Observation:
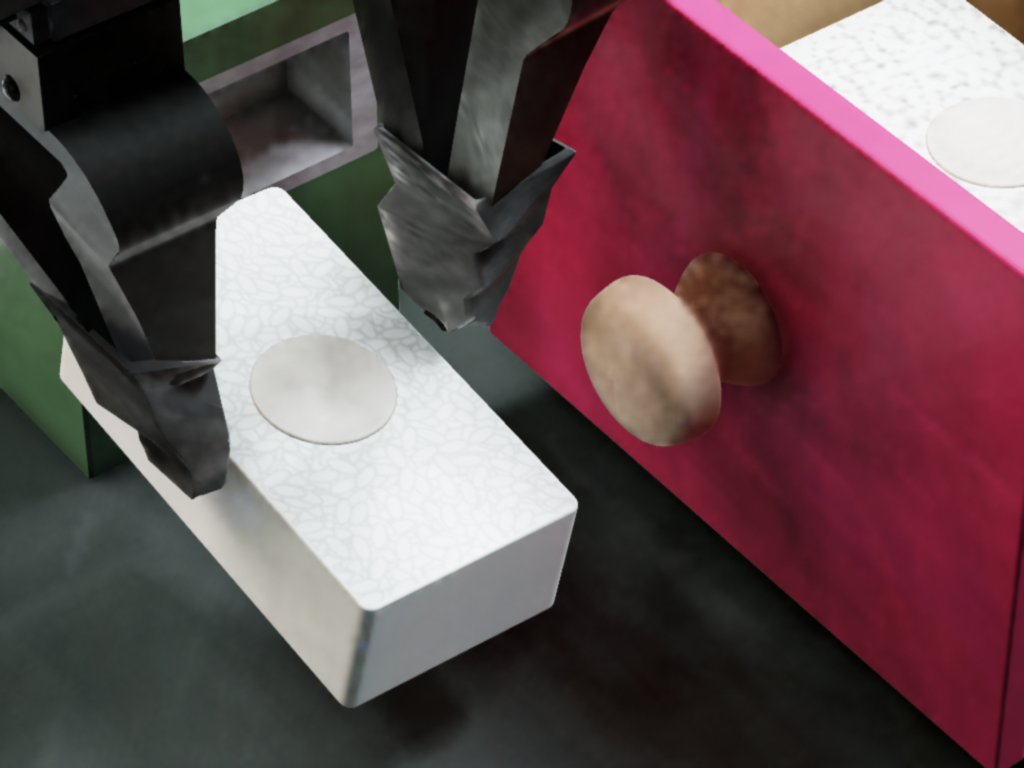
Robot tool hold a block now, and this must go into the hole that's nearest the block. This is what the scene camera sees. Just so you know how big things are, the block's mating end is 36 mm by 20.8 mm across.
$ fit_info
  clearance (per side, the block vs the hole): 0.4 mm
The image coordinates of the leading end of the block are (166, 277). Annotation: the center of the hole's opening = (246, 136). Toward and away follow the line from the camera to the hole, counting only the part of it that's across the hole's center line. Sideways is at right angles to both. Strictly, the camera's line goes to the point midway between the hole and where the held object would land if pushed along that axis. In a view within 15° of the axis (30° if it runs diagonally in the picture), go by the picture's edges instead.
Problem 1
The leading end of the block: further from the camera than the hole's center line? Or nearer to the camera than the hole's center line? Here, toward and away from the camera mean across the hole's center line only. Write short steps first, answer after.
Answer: Leading end at (166, 277), hole at (246, 136)
Gap along the axis ≈ 13.8 mm
Pushed straight in, it lands at (112, 226)
Its miss has a component of 37.4 px nearer to the camera
Scale that way ≈ 4.64 px/mm
Offset = 37.4 / 4.64 = 8.1 mm
Answer: Nearer

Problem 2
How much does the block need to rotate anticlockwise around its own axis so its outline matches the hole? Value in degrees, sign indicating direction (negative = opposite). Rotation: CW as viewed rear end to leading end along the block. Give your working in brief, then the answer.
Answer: Across its leading end, its midline runs from (60, 322) to (268, 233)
Matched to the hole, that would run from (59, 329) to (269, 226)
So it's rolled about 5° clockwise
Answer: +5

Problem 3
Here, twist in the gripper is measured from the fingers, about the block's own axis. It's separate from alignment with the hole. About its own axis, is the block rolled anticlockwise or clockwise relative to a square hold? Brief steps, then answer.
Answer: Across its leading end, its midline runs from (60, 322) to (268, 233)
Square in the fingers, that would run from (59, 331) to (269, 224)
So it's rolled about 6° clockwise
Answer: Clockwise

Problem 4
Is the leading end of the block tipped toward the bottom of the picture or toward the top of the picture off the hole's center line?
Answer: Up

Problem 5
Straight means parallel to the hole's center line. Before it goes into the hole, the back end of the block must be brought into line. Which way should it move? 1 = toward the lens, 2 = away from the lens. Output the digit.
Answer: 1

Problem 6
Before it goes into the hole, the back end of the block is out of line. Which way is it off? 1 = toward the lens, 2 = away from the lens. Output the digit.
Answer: 2

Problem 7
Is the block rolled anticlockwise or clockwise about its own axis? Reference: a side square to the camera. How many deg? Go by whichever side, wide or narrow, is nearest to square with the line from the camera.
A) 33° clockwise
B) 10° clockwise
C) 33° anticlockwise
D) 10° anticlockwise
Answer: A
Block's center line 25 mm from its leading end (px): (269, 390)
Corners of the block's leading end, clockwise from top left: (65, 270), (276, 181), (260, 283), (54, 374)
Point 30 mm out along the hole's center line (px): (367, 244)
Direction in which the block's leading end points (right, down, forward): [-0.61, -0.64, 0.47]
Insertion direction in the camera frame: [-0.60, -0.54, 0.59]
